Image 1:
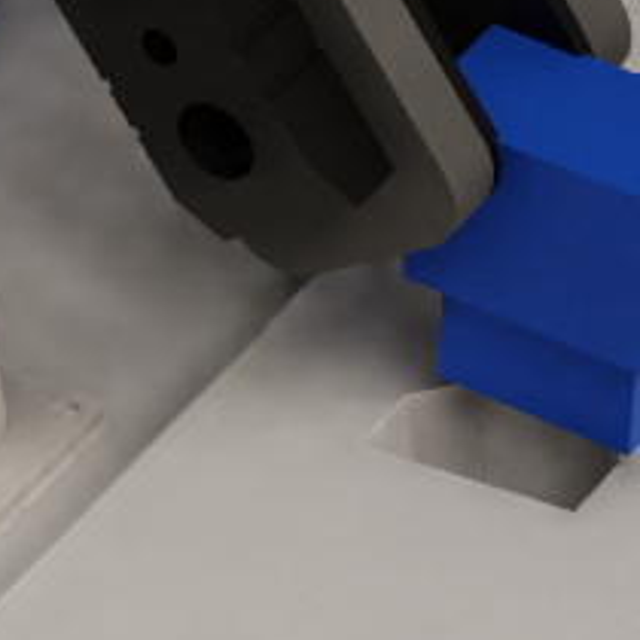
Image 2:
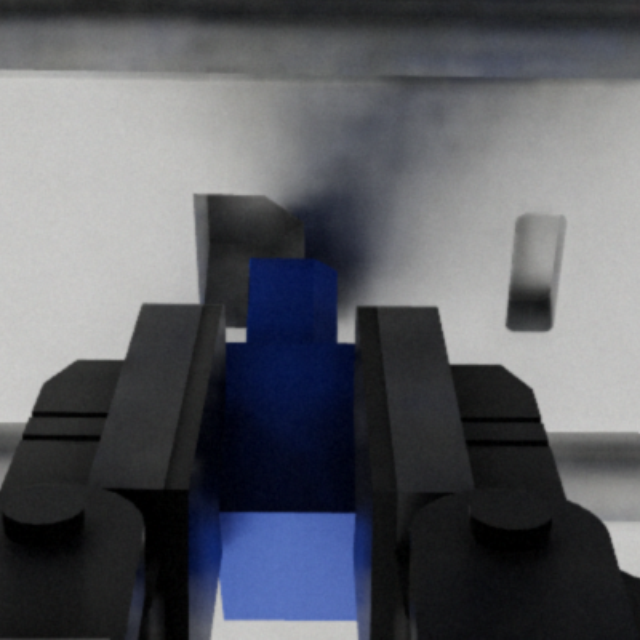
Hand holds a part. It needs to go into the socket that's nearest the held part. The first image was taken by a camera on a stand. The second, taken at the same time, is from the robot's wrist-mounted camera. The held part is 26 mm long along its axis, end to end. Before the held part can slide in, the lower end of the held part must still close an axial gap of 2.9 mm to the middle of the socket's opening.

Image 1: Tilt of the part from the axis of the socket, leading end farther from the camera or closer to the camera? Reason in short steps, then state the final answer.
Leading end at (559, 386)
20 mm back along its center line: (574, 179)
If it were straight, that would be at (539, 169)
The difference has a component of 11.2 px closer to the camera
At about 8.0 px/mm, that's 11.2 / 8.0 = 1.4 mm
Its back end leans asin(1.4 / 20) = 4° that way, so its leading end points farther from the camera
Final answer: Farther

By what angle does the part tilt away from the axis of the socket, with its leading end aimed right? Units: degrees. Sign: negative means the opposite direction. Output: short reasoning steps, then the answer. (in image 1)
Leading end at (559, 386)
20 mm back along its center line: (574, 179)
If it were straight, that would be at (539, 169)
The difference has a component of 33.6 px right
At about 13.99 px/mm, that's 33.6 / 13.99 = 2.4 mm
Its back end leans asin(2.4 / 20) = 7° that way, so its leading end points left
Final answer: -7

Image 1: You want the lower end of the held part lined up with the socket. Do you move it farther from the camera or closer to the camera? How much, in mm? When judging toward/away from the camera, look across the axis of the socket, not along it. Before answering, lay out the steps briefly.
Image 1: leading end at (559, 386), socket at (500, 437)
Image 2: leading end at (295, 307), socket at (250, 264)
Let g be the gap along the axis, d the offset away from image 1's camera, and s the offset to the right in image 1
s ≈ 4.7 mm
In image 1 it looks 3.4 mm out along the axis: 0.78 g + 0.62 d = 3.4
In image 2 it looks 3.8 mm out along the axis: 0.74 g - 0.41 d + 0.53 s = 3.8
Solving: g = 2.8 mm, d = 1.9 mm
Final answer: Closer, 1.9 mm

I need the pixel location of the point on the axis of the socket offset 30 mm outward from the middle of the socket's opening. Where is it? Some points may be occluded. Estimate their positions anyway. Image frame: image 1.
(467, 111)

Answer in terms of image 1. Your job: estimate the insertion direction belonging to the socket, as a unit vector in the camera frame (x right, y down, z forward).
[0.18, 0.77, 0.61]

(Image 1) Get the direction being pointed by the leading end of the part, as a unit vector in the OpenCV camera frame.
[0.06, 0.73, 0.68]

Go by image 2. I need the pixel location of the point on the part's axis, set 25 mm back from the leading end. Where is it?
(289, 555)

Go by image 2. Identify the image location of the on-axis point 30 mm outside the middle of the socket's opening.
(233, 536)

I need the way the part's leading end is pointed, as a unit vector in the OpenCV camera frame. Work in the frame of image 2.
[0.01, -0.75, 0.66]

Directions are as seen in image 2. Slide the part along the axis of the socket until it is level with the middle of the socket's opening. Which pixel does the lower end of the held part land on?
(295, 284)

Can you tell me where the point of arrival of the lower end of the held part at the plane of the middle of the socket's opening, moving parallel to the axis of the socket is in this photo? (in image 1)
(562, 415)
